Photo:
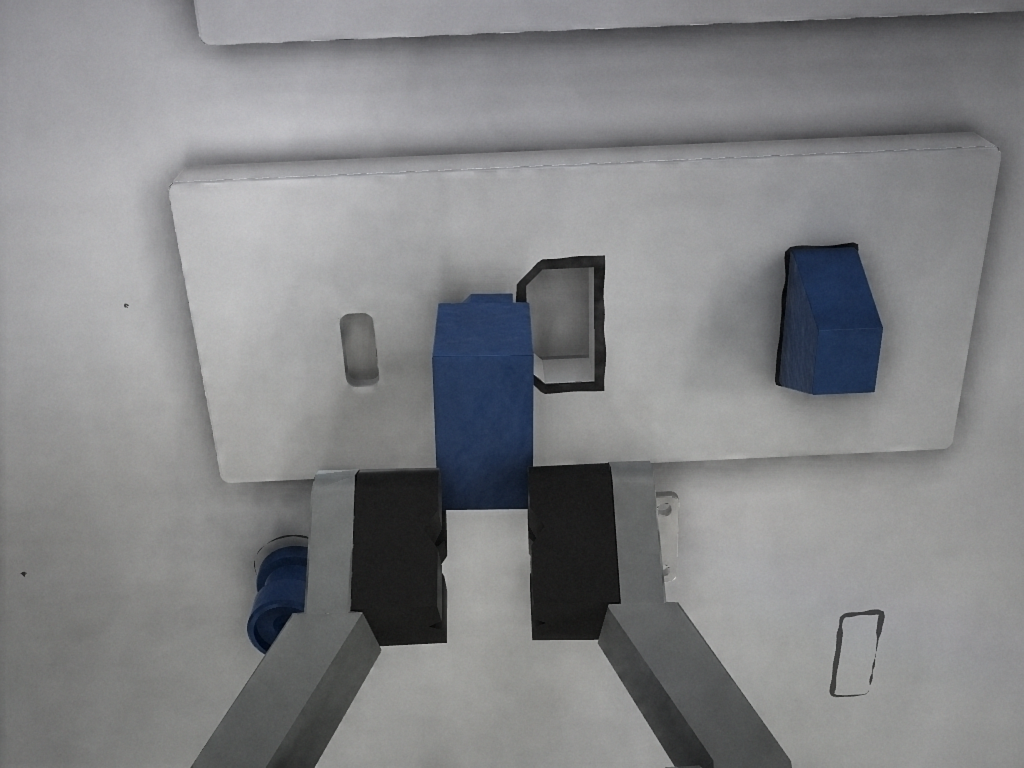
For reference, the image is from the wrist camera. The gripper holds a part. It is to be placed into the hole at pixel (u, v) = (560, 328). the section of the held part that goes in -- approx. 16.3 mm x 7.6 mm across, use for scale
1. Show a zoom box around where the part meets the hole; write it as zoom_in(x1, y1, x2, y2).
zoom_in(270, 160, 600, 490)
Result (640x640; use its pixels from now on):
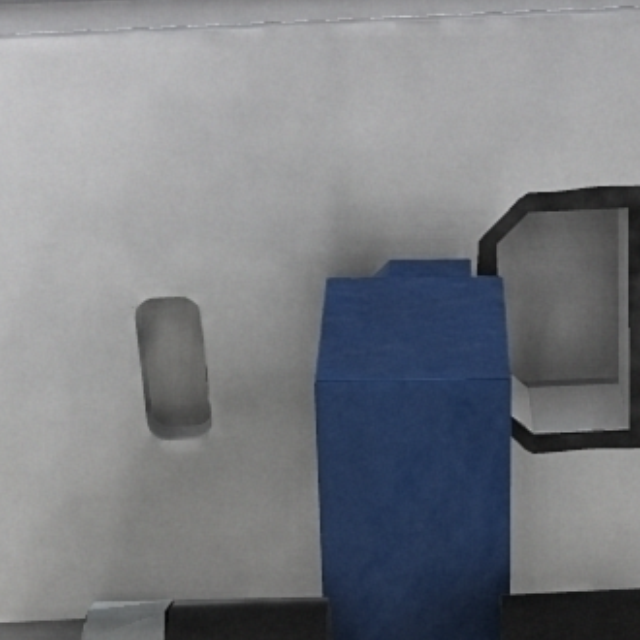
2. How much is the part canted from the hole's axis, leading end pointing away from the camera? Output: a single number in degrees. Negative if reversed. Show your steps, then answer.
Leading end at (417, 365)
20 mm back along its center line: (416, 497)
If it were straight, that would be at (421, 502)
The difference has a component of 5.3 px closer to the camera
At about 14.02 px/mm, that's 5.3 / 14.02 = 0.4 mm
Its tail end leans asin(0.4 / 20) = 1° that way, so its leading end points farther from the camera
=> +1
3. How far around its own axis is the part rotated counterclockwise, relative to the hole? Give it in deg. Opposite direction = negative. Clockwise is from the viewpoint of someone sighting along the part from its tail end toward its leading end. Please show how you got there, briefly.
Across its leading end, its midline runs from (364, 366) to (471, 365)
Matched to the hole, that would run from (364, 367) to (471, 364)
So it's rolled about 2° clockwise
=> -2
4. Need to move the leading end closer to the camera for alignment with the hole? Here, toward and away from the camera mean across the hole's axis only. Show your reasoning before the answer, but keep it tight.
Leading end at (417, 365), hole at (564, 326)
Gap along the axis ≈ 7.5 mm
Pushed straight in, it lands at (416, 322)
Its miss has a component of 18.3 px closer to the camera
Scale that way ≈ 12.31 px/mm
Offset = 18.3 / 12.31 = 1.5 mm
=> No
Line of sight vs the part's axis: 24 degrees
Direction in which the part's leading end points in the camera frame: [-0.02, -0.44, 0.90]
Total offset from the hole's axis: 11.0 mm
